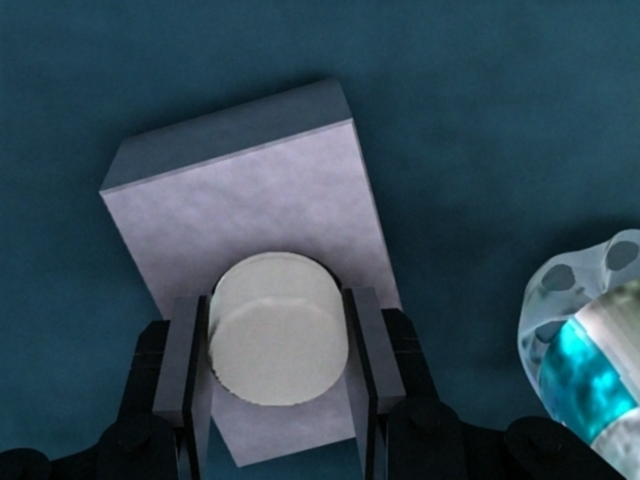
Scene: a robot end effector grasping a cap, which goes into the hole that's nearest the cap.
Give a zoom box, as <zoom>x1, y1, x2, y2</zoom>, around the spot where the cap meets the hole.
<zoom>140, 160, 430, 450</zoom>
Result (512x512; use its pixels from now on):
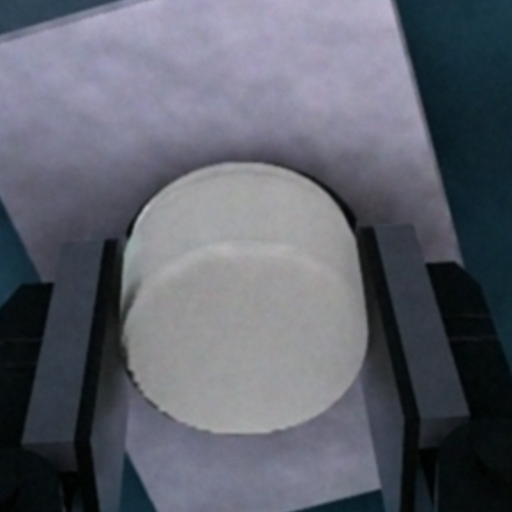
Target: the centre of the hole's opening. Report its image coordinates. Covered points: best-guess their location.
(244, 266)
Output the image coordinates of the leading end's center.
(241, 256)
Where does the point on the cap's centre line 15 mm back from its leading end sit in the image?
(244, 327)
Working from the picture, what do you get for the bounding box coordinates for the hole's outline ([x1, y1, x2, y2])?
[120, 161, 366, 360]
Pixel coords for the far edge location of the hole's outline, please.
(249, 360)
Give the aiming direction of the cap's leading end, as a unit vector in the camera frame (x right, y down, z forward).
[-0.08, -0.50, 0.86]
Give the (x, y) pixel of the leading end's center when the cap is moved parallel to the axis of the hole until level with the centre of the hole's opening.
(241, 253)
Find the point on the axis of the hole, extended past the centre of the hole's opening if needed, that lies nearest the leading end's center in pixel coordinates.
(244, 268)
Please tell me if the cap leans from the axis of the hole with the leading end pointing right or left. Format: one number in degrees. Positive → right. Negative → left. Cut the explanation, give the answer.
0
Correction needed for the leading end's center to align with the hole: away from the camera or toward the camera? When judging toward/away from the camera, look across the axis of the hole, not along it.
away
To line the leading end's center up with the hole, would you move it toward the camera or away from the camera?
away
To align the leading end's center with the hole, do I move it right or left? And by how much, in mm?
right, 0.3 mm
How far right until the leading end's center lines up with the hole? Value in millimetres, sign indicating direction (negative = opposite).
0.3
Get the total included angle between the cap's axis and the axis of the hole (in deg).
1°
